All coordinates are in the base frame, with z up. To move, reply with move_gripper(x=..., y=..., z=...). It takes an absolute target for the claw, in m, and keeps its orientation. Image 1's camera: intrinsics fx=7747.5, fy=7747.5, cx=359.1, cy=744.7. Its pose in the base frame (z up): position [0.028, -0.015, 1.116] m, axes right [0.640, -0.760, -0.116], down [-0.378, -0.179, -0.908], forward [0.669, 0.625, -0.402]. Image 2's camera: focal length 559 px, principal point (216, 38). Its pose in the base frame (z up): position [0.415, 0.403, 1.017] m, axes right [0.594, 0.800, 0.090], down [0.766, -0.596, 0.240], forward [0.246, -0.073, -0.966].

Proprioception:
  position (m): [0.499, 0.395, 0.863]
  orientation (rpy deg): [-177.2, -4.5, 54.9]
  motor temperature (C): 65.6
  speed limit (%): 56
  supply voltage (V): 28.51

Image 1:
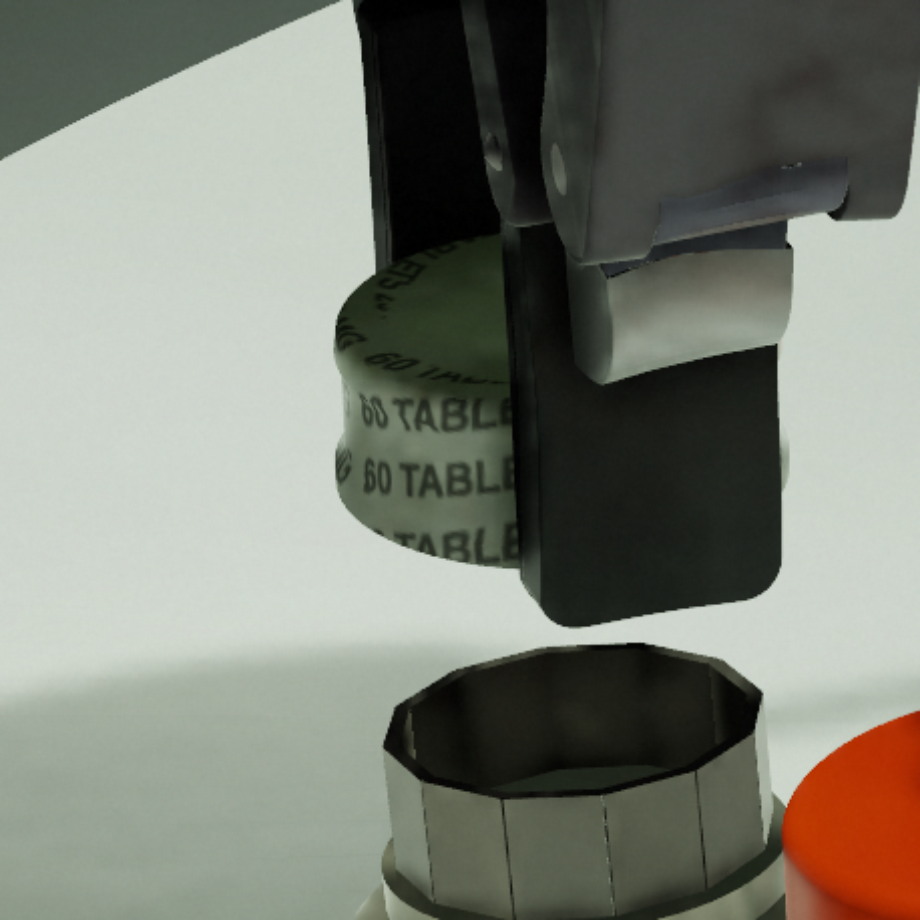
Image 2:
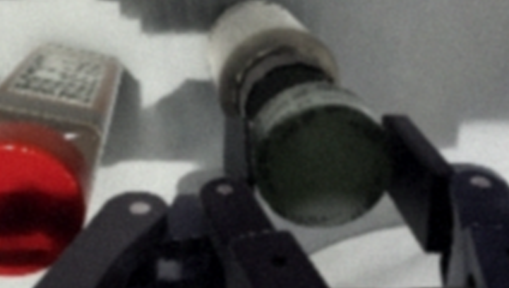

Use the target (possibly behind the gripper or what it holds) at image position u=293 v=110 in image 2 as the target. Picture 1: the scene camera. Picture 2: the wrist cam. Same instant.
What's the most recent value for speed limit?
56%
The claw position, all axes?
[0.499, 0.395, 0.863]
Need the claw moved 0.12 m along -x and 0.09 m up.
move_gripper(x=0.379, y=0.395, z=0.953)
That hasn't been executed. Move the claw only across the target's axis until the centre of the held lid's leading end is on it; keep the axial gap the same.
move_gripper(x=0.497, y=0.395, z=0.863)
